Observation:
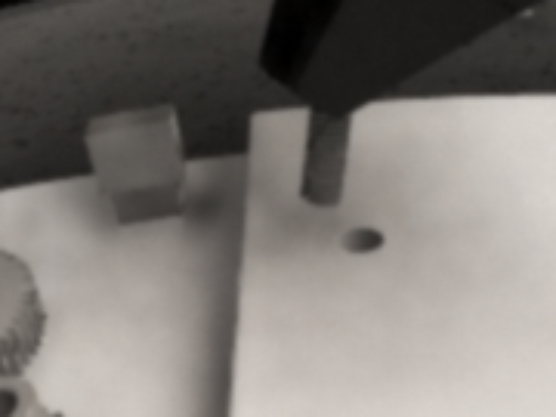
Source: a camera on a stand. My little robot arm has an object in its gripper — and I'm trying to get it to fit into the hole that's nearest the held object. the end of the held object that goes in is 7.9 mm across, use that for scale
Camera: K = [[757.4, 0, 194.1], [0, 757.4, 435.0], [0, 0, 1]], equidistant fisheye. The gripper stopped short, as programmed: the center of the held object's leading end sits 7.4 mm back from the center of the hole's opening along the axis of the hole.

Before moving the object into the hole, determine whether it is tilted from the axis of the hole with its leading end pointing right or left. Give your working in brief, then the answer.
Leading end at (320, 198)
10 mm back along its center line: (326, 149)
If it were straight, that would be at (314, 151)
The difference has a component of 11.3 px right
At about 5.44 px/mm, that's 11.3 / 5.44 = 2.1 mm
Its tail end leans asin(2.1 / 10) = 12° that way, so its leading end points left
Answer: left
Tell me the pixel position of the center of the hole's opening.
(360, 239)
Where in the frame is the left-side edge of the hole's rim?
(336, 241)
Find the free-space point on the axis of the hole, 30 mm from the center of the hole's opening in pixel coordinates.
(348, 91)
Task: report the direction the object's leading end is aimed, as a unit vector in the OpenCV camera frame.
[-0.04, 0.76, 0.64]
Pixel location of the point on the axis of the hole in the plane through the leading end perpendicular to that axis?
(357, 205)
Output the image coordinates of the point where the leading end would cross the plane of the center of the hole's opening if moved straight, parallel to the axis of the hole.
(323, 232)
